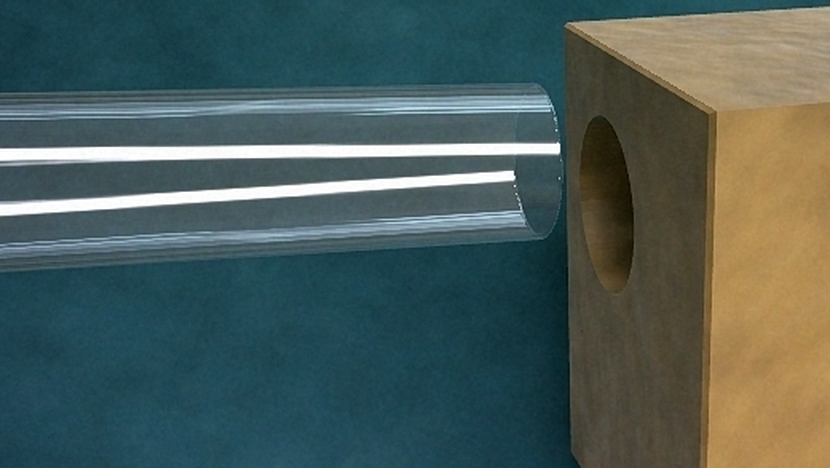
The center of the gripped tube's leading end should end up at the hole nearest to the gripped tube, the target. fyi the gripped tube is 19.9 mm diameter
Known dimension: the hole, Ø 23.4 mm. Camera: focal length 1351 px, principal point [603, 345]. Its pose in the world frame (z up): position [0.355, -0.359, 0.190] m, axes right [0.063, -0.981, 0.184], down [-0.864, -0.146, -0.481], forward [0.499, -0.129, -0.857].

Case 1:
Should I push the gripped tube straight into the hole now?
No. Swing the gripped tube's back end 3 degrees down in the image and 4 degrees farther from the camera, pivoting on its leading end. Shift the gripped tube 6 mm down in the image. Then guide it straight in.
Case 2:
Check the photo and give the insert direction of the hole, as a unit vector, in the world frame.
[0.30, -0.95, 0.00]
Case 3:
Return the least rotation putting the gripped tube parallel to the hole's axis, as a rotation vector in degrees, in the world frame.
[-5, -2, 0]
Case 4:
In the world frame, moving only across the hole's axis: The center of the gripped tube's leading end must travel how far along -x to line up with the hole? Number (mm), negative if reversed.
5
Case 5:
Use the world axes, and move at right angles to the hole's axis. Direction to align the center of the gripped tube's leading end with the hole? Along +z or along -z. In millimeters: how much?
-z, 4 mm
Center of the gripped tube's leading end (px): [537, 161]
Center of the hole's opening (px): [605, 206]
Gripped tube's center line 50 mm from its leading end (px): [125, 178]
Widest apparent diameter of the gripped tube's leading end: 157 px
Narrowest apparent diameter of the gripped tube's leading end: 49 px
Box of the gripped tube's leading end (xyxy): [514, 83, 563, 239]
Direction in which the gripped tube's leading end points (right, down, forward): [0.93, -0.09, 0.35]
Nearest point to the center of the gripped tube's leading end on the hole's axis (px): [542, 212]
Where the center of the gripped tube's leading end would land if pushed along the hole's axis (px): [600, 156]
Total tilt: 5 degrees
